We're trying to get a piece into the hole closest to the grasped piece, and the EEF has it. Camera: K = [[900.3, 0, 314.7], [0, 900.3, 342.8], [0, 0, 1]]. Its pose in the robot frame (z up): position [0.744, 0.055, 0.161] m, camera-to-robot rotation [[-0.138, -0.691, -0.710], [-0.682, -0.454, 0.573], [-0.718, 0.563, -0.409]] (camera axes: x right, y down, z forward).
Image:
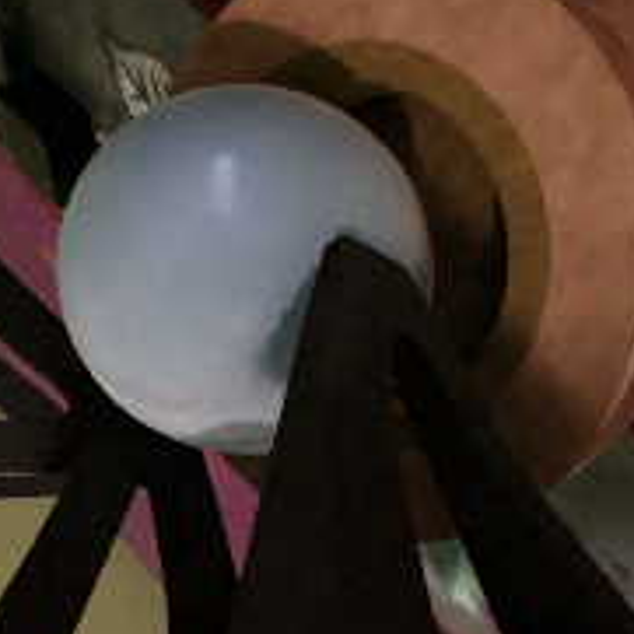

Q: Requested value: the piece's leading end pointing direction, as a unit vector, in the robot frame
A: [-0.54, 0.13, -0.83]
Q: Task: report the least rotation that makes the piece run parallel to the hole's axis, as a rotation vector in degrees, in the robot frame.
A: [0, 1, 0]
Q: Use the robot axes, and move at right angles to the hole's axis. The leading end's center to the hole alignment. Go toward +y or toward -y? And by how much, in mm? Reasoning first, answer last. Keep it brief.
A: Move toward the bottom of the picture ≈ -1.0 mm, along [-0.76, -0.46, 0.45]
Move further from the camera ≈ -5.5 mm, along [-0.32, 0.88, 0.36]
y: -1.0 × -0.46 + -5.5 × 0.88 = -4.4 mm
Answer: 4.4 mm -y
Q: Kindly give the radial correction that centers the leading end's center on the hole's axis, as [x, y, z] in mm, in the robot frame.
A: [2.6, -4.4, -2.4]
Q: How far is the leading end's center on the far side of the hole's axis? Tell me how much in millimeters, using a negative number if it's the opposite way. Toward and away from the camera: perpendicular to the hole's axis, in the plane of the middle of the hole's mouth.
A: +5.5
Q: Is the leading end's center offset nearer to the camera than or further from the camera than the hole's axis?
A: Further
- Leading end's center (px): x=291, y=264
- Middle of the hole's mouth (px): x=347, y=253
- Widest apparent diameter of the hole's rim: 337 px
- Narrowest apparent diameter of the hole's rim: 288 px
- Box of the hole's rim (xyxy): [219, 81, 507, 417]
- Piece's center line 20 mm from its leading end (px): x=215, y=275
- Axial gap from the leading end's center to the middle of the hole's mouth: 10.0 mm
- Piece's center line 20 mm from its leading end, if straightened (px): x=215, y=272
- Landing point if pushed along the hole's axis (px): x=323, y=261
